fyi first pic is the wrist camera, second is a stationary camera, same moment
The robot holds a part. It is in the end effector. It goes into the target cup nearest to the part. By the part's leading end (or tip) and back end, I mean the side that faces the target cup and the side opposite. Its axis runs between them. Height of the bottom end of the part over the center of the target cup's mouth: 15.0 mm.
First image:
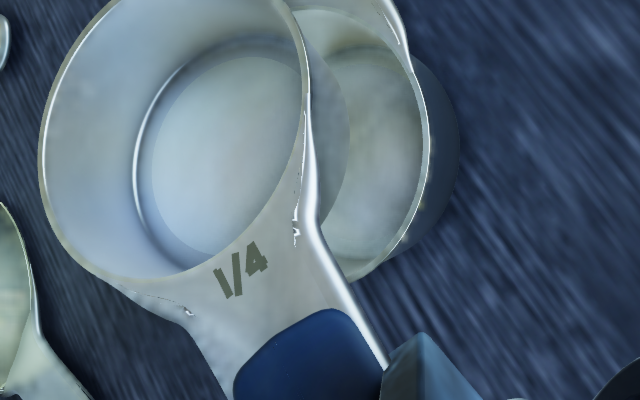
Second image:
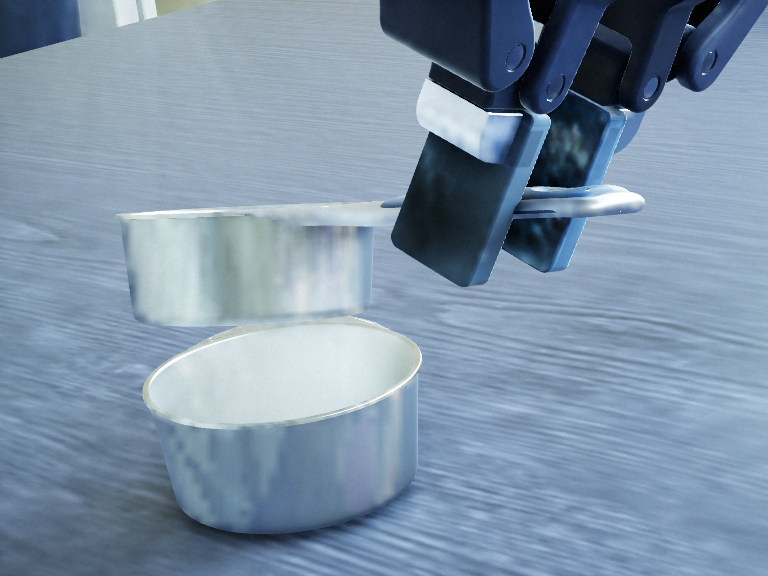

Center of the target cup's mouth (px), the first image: (295, 149)
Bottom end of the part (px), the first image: (234, 154)
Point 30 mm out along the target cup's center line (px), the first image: (203, 143)
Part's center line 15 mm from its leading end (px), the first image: (192, 134)
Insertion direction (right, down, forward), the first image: [0.54, -0.03, 0.84]
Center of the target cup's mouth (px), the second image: (282, 370)
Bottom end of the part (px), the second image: (252, 316)
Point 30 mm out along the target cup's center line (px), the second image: (265, 248)
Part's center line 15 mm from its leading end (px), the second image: (249, 251)
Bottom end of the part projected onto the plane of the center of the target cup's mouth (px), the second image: (261, 376)
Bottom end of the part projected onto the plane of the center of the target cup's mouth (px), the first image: (277, 156)
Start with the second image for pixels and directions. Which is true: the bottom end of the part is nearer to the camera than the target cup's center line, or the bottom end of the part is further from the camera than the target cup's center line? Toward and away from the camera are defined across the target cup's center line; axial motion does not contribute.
Nearer
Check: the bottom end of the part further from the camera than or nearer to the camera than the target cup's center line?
Nearer
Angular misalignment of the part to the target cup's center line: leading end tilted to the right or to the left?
Left
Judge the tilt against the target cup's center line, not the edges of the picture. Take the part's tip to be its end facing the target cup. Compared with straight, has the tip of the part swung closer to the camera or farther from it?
closer
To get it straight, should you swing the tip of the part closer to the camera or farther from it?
farther
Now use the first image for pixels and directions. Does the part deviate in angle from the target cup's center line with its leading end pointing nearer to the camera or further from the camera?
Further
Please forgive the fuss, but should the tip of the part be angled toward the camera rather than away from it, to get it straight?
Yes
